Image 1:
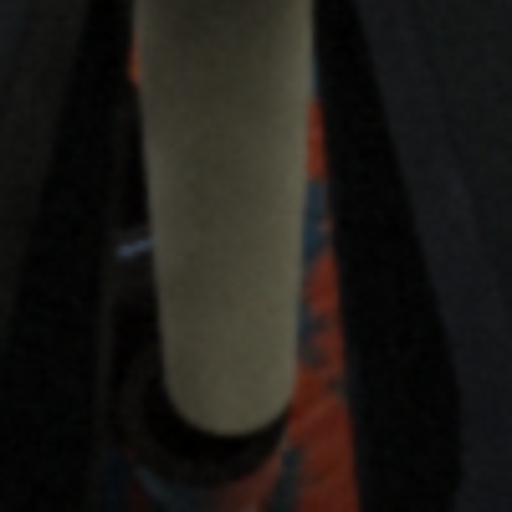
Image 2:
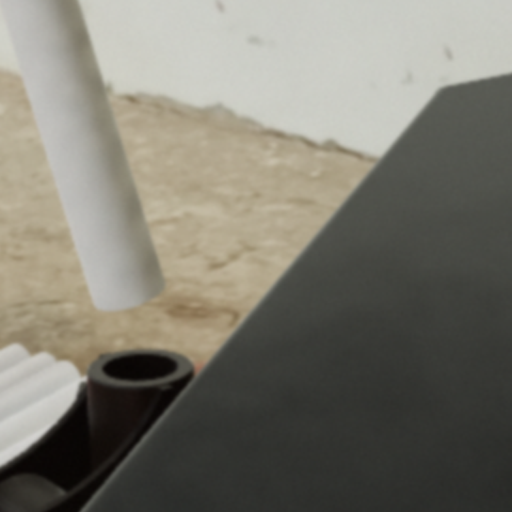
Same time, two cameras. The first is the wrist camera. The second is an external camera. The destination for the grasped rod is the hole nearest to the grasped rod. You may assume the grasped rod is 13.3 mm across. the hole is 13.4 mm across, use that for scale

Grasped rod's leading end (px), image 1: [230, 379]
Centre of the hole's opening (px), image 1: [202, 407]
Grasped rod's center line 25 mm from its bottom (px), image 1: [228, 274]
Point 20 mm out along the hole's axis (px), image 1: [198, 372]
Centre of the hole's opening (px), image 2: [140, 368]
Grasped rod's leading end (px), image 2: [129, 294]
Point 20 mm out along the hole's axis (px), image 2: [133, 262]
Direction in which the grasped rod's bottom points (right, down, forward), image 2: [0.30, 0.91, 0.30]
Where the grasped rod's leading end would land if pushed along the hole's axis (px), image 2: [134, 362]
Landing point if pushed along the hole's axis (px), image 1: [231, 401]

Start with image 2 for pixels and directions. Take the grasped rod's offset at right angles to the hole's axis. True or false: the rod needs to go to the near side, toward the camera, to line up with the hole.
True

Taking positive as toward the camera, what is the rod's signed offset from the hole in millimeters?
-3.0 mm

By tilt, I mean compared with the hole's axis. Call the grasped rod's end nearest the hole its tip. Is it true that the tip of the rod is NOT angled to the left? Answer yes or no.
yes

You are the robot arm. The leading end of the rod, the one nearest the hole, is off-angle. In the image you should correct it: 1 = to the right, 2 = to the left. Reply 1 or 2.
2

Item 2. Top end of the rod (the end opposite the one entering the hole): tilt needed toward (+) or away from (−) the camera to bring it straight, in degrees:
-2°

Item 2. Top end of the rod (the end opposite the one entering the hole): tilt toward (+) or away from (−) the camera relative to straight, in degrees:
2°

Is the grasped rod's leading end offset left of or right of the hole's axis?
Left

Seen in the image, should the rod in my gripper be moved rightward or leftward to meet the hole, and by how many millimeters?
Rightward, 1.0 mm
